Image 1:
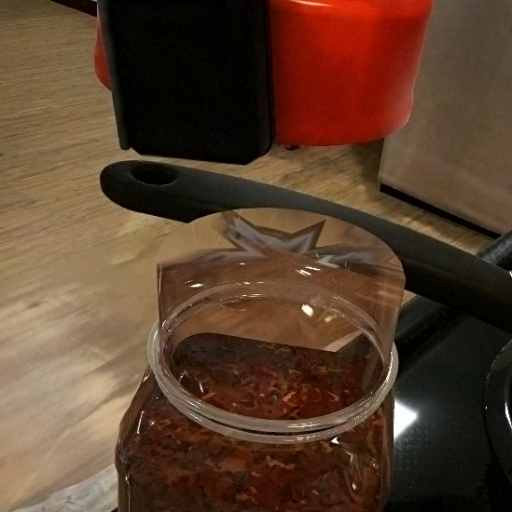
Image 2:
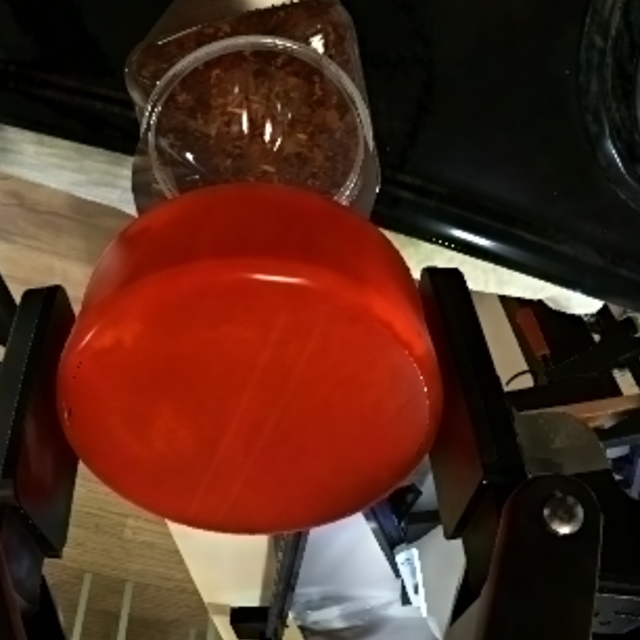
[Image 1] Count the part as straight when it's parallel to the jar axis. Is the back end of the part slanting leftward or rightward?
It slants rightward.
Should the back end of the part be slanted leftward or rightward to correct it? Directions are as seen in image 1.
It should be slanted leftward.
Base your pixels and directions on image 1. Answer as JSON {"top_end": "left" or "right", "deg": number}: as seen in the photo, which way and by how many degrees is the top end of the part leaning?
{"top_end": "right", "deg": 2}
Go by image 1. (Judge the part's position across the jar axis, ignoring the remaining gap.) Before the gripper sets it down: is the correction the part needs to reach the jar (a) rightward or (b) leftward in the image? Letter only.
a
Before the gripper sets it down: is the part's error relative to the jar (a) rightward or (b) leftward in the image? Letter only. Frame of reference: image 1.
b
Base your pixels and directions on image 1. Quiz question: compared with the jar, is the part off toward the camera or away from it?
Away from it
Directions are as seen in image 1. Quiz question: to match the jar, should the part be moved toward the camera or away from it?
Toward it
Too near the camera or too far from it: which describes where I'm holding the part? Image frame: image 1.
Too far from it.
